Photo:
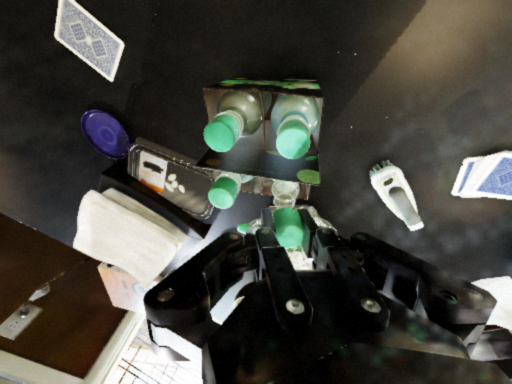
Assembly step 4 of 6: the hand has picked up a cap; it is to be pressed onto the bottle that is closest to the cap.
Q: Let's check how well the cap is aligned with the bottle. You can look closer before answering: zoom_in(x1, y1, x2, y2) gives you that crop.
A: zoom_in(230, 170, 330, 270)
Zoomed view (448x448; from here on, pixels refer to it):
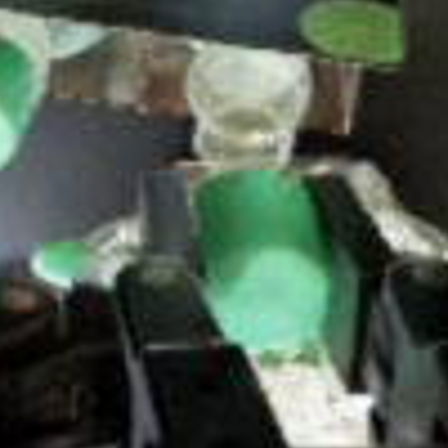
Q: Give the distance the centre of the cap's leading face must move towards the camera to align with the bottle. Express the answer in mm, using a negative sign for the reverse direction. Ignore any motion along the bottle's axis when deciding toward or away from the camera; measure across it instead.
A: 1.2
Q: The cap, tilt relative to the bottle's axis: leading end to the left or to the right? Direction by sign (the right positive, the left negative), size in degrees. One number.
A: -10
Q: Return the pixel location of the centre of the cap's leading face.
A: (245, 222)
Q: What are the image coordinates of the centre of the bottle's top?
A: (243, 142)
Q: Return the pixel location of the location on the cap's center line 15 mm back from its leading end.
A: (256, 279)
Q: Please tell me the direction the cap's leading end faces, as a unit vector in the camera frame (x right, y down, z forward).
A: [0.00, -0.52, 0.85]
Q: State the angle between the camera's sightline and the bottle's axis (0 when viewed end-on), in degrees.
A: 36°
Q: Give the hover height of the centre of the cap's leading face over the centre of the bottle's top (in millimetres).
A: 22.4 mm
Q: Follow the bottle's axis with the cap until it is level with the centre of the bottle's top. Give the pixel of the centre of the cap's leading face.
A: (252, 147)
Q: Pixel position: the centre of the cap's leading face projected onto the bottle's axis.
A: (235, 216)
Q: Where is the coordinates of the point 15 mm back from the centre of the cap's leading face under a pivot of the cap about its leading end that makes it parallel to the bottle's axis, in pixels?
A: (241, 282)
